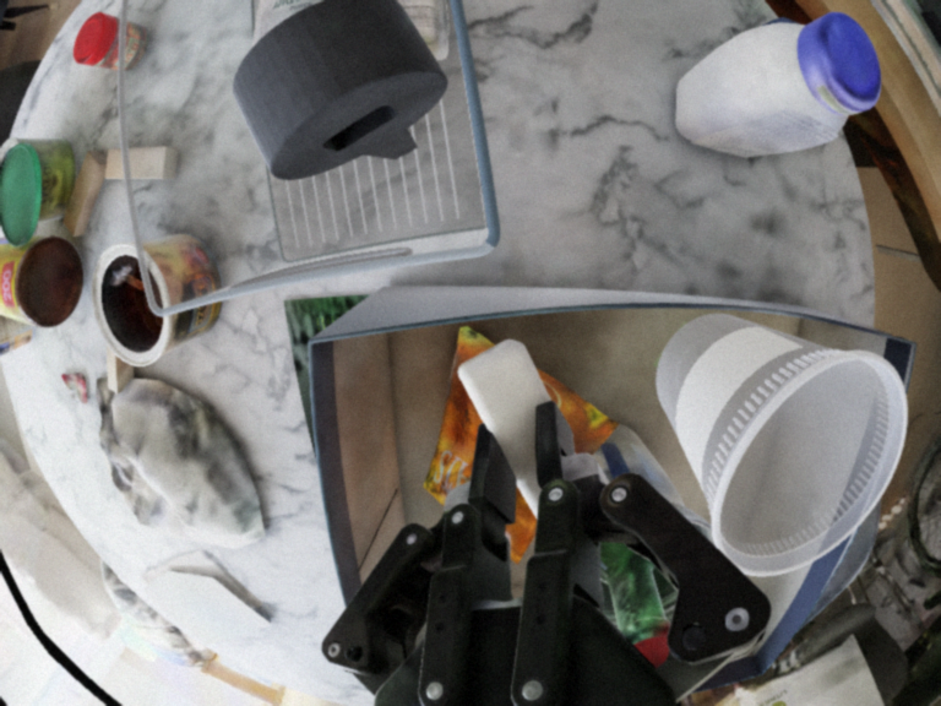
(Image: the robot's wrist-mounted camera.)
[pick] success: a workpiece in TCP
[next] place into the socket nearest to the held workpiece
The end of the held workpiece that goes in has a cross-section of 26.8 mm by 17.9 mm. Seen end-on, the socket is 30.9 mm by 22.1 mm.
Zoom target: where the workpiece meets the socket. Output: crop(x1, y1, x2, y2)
crop(120, 0, 690, 570)
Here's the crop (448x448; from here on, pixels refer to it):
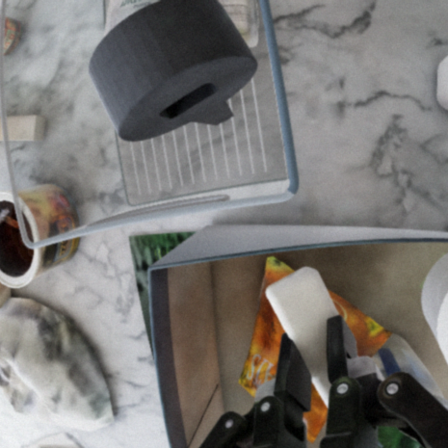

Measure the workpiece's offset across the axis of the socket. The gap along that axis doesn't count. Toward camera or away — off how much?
18.7 mm toward the camera.

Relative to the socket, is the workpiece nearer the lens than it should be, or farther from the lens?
Nearer

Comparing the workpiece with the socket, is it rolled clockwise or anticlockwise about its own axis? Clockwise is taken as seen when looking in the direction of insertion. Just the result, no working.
clockwise

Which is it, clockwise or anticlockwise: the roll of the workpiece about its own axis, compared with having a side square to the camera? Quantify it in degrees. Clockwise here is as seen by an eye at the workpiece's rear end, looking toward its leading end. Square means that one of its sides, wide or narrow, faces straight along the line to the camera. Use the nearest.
7.1 degrees clockwise

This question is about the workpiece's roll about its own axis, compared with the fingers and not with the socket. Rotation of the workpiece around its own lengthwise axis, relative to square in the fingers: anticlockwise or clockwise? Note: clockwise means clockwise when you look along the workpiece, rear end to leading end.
clockwise

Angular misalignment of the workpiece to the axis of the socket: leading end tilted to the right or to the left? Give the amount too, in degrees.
1.2 degrees right

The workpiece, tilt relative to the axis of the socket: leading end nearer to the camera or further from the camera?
further
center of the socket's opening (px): (189, 101)
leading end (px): (288, 277)
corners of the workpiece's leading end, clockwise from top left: (263, 286), (306, 263), (315, 266), (268, 292)
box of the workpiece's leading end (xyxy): [263, 263, 315, 292]
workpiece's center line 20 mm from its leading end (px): (306, 312)
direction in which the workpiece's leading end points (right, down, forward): [-0.45, -0.87, -0.20]
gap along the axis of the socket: 101.3 mm
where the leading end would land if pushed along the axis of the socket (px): (185, 89)
